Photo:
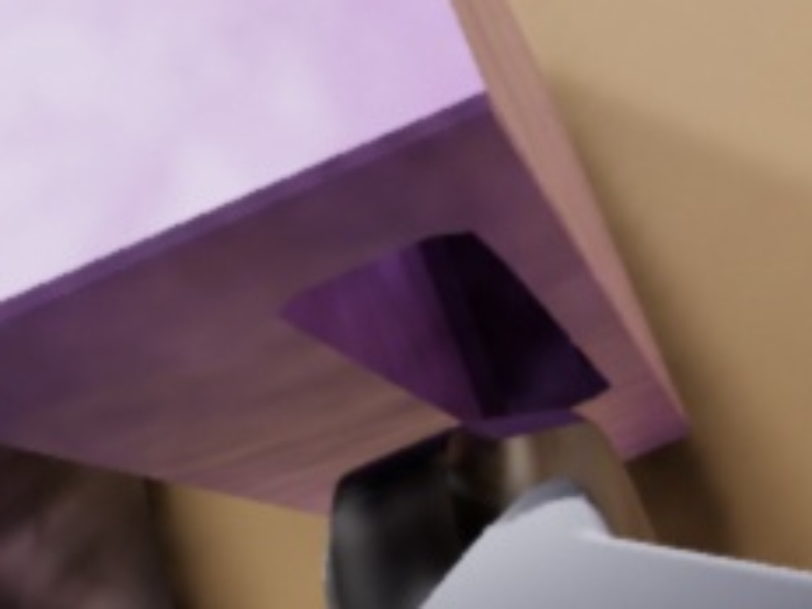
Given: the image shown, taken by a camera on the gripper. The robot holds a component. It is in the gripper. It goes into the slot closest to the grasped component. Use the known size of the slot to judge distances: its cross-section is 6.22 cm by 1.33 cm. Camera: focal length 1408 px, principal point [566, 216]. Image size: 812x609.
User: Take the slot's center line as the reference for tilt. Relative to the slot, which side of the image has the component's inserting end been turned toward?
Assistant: Left

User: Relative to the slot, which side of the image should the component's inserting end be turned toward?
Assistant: Right

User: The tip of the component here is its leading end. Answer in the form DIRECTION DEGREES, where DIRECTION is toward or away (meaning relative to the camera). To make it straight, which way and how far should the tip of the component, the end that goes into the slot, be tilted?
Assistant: away 9

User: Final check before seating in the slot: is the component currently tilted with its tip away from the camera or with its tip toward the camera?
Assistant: It is tilted with its tip 9° toward the camera.

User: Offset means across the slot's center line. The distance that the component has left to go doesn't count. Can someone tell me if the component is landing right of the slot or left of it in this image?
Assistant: It's landing left of it.

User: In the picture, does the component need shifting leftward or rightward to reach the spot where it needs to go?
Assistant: It needs shifting rightward.
